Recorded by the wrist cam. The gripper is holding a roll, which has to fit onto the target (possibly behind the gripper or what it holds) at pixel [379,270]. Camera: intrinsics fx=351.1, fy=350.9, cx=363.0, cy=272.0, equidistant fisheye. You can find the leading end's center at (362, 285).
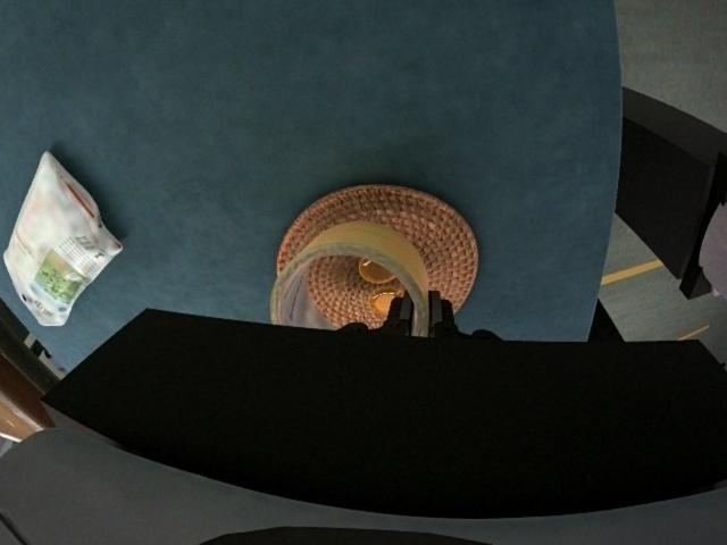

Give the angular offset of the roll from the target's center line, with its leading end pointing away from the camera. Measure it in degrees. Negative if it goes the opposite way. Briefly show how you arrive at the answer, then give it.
Leading end at (362, 285)
50 mm back along its center line: (347, 320)
If it were straight, that would be at (362, 342)
The difference has a component of 18.2 px toward the camera
At about 1.19 px/mm, that's 18.2 / 1.19 = 15.3 mm
Its back end leans asin(15.3 / 50) = 18° that way, so its leading end points away from the camera
=> +18

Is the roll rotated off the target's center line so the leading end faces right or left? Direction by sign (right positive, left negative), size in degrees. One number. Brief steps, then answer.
Leading end at (362, 285)
50 mm back along its center line: (347, 320)
If it were straight, that would be at (362, 342)
The difference has a component of 13.6 px left
At about 1.78 px/mm, that's 13.6 / 1.78 = 7.6 mm
Its back end leans asin(7.6 / 50) = 9° that way, so its leading end points right
=> +9

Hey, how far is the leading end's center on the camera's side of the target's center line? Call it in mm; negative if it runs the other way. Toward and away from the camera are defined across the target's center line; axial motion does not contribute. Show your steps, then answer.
Leading end at (362, 285), target at (379, 270)
Gap along the axis ≈ 20.9 mm
Pushed straight on, it lands at (362, 266)
Its miss has a component of 3.9 px toward the camera
Scale that way ≈ 1.09 px/mm
Offset = 3.9 / 1.09 = 3.6 mm
=> +3.6

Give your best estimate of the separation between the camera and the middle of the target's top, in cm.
25.6 cm

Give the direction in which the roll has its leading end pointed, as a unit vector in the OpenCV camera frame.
[0.16, -0.35, 0.92]

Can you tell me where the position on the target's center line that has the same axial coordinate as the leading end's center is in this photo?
(380, 289)

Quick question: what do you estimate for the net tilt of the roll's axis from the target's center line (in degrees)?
20
